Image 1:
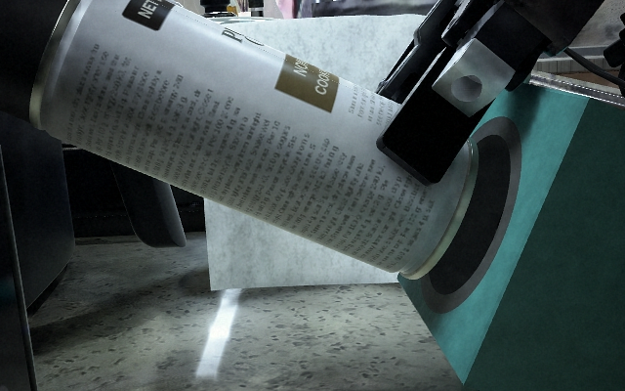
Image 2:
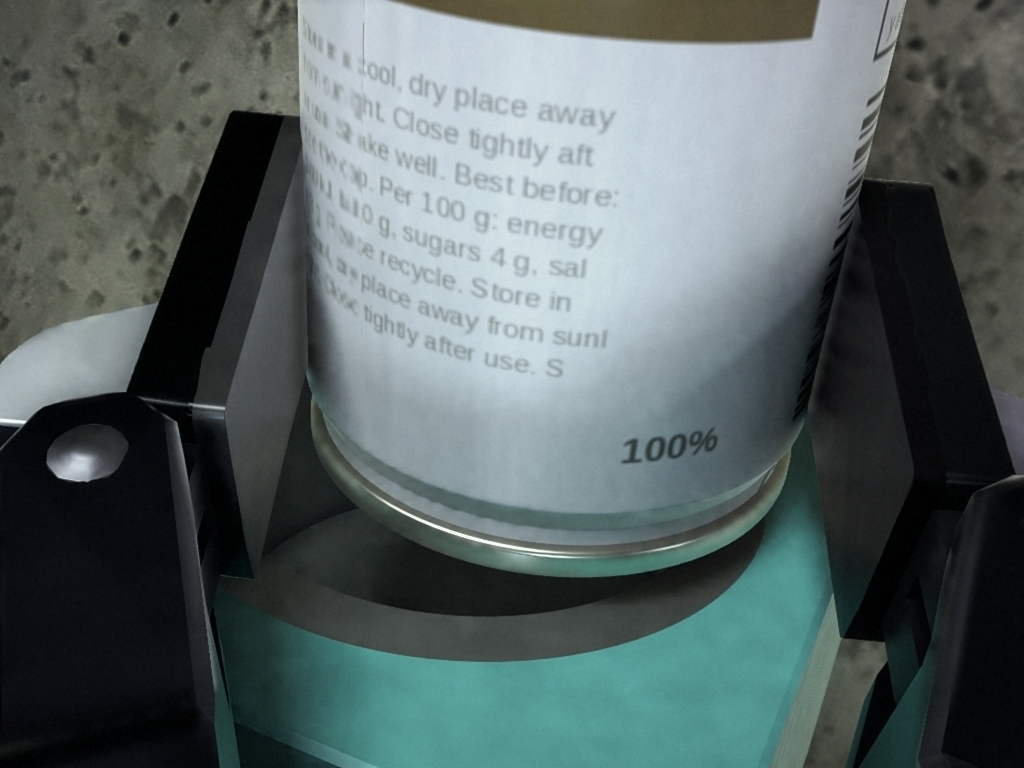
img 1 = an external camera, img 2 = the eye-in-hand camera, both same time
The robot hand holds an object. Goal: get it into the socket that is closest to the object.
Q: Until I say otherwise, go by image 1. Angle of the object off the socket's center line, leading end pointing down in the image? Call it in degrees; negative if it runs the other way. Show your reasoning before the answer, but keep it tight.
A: Leading end at [439, 208]
50 mm back along its center line: [301, 149]
If it were straight, that would be at [298, 158]
The difference has a component of 9.4 px up in the image
At about 3.11 px/mm, that's 9.4 / 3.11 = 3.0 mm
Its tail end leans asin(3.0 / 50) = 3° that way, so its leading end points down in the image
=> 3
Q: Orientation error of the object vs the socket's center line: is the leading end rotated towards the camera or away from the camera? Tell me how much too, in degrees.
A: towards, 1 degree
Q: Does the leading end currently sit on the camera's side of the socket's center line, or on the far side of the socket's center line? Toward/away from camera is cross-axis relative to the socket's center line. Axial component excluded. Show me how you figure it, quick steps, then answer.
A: Image 1: leading end at [439, 208], socket at [465, 213]
Image 2: leading end at [549, 423], socket at [467, 460]
Let g be the gap along the axis, d the offset away from image 1's camera, and s the offset downward in image 1
s ≈ 1.2 mm
In image 1 it looks 8.9 mm out along the axis: 0.93 g + 0.36 d = 8.9
In image 2 it looks 8.6 mm across the axis (right is positive): 0.96 d + 0.29 s = 8.6
Solving: g = 6.2 mm, d = 8.6 mm
=> far side
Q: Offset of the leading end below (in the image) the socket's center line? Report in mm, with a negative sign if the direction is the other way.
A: 1.2
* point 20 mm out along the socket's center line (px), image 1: [409, 194]
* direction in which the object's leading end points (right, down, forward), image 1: [0.91, 0.38, 0.16]
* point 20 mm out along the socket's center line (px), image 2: [479, 296]
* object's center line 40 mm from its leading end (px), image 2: [589, 57]
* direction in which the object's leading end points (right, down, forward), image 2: [-0.07, 0.85, 0.52]
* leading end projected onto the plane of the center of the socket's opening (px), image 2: [544, 471]
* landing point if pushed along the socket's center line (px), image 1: [455, 214]
